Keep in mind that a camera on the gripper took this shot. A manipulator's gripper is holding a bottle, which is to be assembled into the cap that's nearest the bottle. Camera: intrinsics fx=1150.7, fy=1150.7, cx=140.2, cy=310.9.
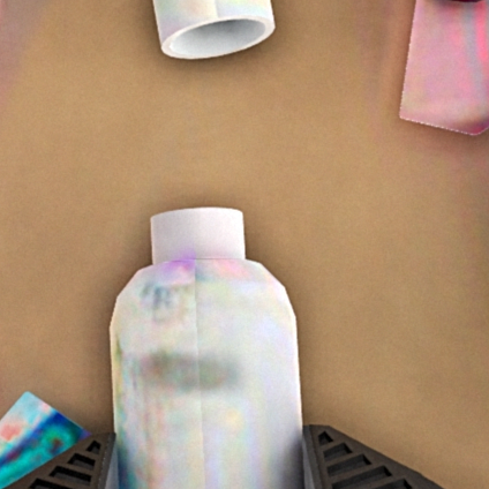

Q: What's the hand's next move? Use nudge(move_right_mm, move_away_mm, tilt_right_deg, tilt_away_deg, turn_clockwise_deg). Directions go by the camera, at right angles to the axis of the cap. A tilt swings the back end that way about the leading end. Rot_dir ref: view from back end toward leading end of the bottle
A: nudge(9.0, 2.1, 7, 0, 0)
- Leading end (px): x=196, y=216
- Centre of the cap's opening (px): x=218, y=37
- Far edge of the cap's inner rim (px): x=219, y=52
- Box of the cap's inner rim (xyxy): [170, 18, 265, 55]
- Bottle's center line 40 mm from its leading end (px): x=209, y=454
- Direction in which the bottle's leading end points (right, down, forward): [-0.05, -0.99, 0.10]
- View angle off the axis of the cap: 72°
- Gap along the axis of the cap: 31 mm
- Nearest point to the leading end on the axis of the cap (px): x=249, y=209
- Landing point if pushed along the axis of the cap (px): x=165, y=44
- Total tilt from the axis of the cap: 7°
